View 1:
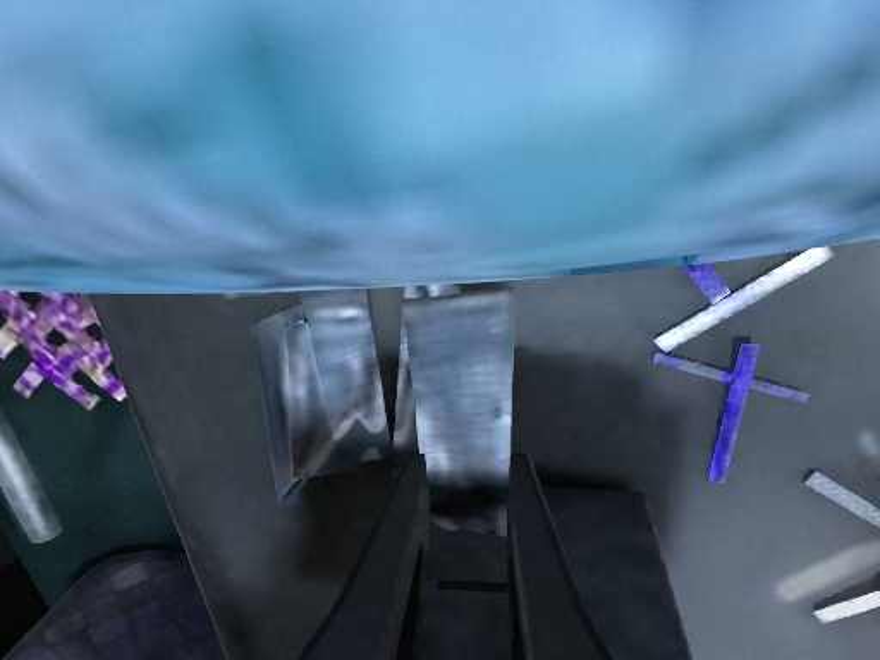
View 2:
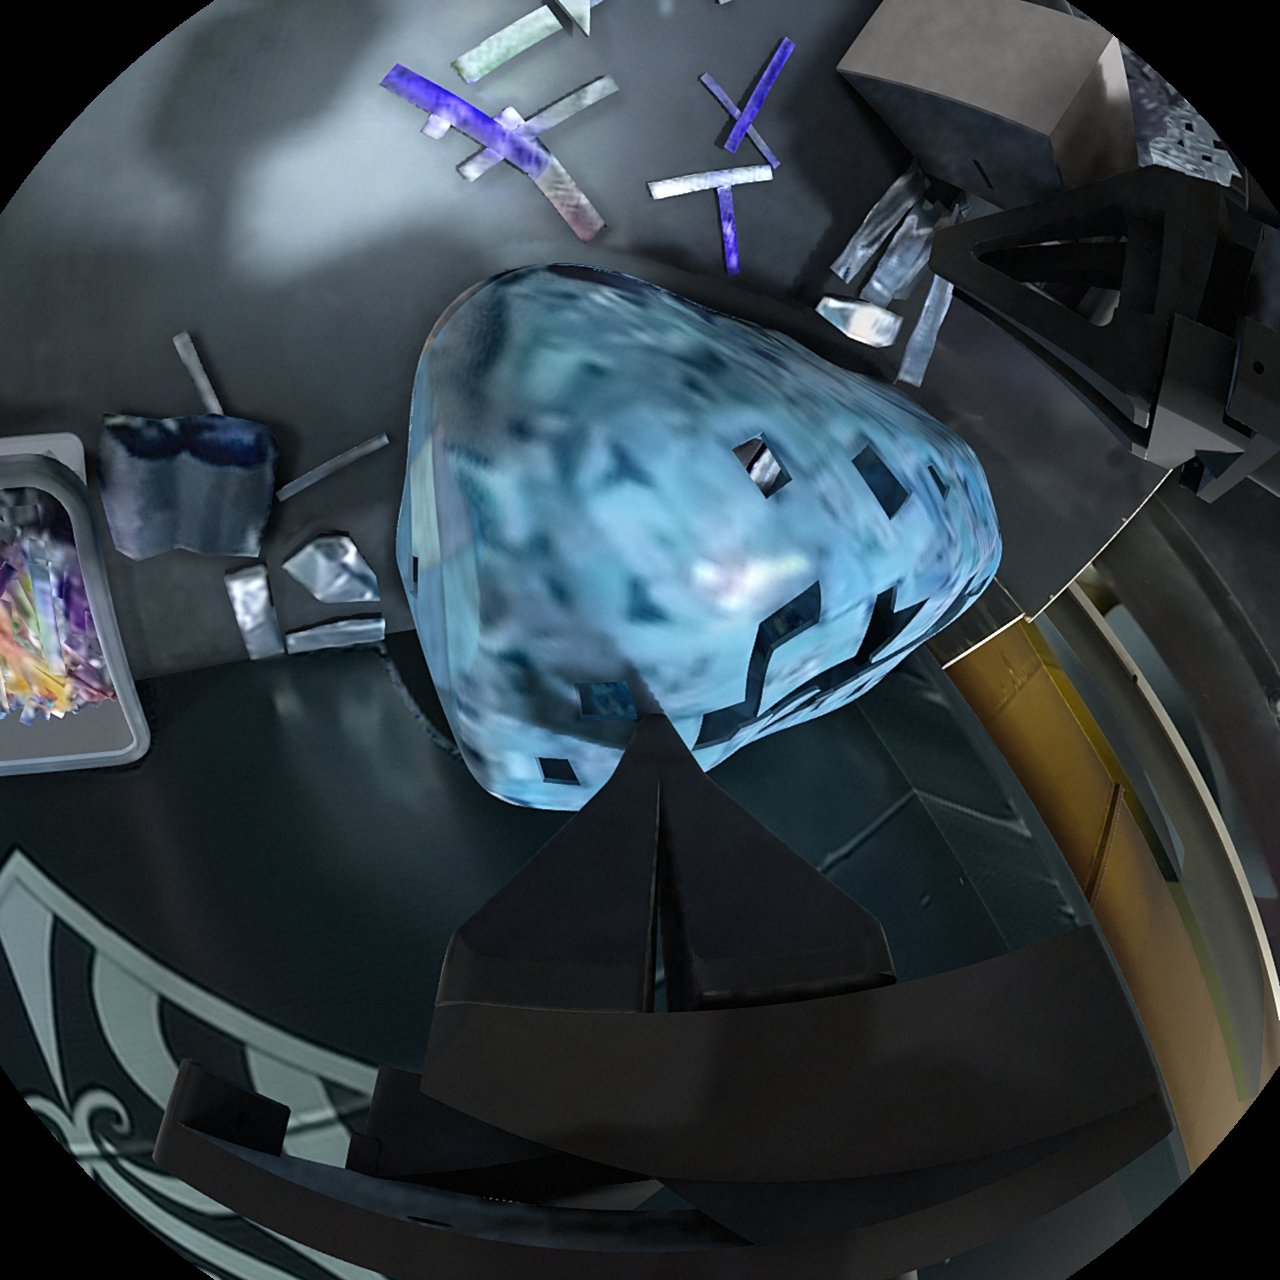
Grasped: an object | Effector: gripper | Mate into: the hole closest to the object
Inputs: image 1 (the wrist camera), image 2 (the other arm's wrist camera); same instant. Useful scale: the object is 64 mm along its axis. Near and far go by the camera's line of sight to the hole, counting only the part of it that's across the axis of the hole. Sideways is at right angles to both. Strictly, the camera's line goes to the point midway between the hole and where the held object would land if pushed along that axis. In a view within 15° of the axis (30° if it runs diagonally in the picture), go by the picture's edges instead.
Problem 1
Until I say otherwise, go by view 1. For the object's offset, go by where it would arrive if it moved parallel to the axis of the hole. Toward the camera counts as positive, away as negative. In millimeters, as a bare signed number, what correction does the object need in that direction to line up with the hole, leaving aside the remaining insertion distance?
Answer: -1.9
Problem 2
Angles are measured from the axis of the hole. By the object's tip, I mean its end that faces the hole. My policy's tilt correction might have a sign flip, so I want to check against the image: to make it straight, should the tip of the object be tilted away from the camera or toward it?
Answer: The tip should be tilted toward the camera.
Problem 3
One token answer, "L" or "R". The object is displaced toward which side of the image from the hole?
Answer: L
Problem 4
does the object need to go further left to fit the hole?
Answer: no
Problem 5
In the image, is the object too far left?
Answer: Yes
